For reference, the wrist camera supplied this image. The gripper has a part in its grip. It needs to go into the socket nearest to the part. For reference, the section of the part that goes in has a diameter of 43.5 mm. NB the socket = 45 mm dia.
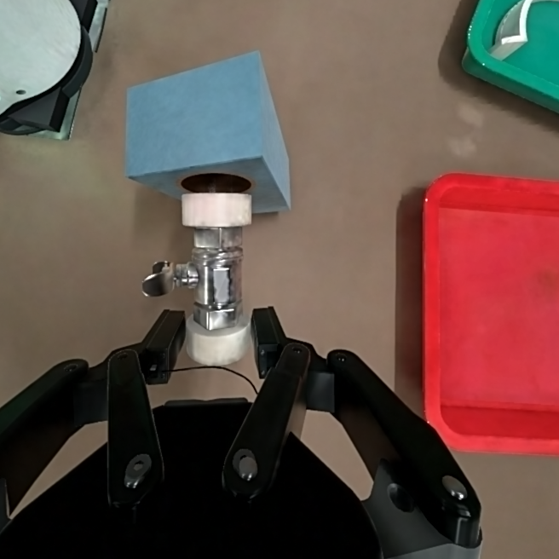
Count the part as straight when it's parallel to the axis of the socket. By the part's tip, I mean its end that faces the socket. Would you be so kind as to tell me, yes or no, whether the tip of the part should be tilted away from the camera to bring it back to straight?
Yes
